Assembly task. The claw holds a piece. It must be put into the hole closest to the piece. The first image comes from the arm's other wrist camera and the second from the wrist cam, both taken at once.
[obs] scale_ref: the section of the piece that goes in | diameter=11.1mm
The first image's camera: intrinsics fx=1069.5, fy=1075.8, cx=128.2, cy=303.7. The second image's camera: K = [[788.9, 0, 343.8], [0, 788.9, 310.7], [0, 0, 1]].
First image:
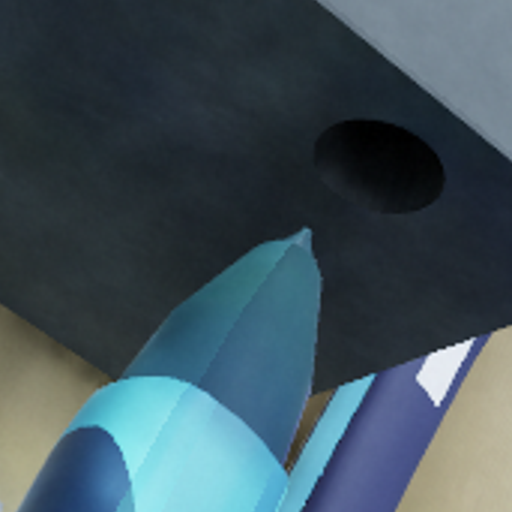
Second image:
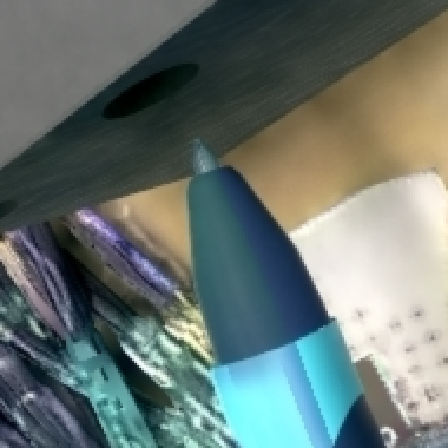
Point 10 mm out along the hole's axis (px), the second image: x=189, y=157
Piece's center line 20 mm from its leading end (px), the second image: x=244, y=270
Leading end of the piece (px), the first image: x=307, y=232
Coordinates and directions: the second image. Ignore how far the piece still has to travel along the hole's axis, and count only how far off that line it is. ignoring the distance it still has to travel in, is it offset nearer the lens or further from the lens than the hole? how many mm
further from the lens, 6.8 mm
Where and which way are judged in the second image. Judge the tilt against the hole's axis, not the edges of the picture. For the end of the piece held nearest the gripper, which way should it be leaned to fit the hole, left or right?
right
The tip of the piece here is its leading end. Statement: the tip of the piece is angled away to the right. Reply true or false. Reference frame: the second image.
true
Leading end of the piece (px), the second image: x=196, y=139
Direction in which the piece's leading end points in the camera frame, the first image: [0.47, -0.67, 0.57]
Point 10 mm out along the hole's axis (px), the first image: x=350, y=237
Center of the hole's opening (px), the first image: x=377, y=168
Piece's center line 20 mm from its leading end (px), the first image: x=232, y=358
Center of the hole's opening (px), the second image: x=151, y=91
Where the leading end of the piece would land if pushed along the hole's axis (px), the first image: x=327, y=183
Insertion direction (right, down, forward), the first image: [0.40, -0.79, 0.47]
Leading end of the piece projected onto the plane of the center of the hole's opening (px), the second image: x=171, y=94
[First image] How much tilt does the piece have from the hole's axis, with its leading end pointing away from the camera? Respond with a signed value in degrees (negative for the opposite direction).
8
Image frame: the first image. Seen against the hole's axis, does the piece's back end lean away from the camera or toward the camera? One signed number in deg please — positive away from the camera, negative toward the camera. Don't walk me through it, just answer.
-8
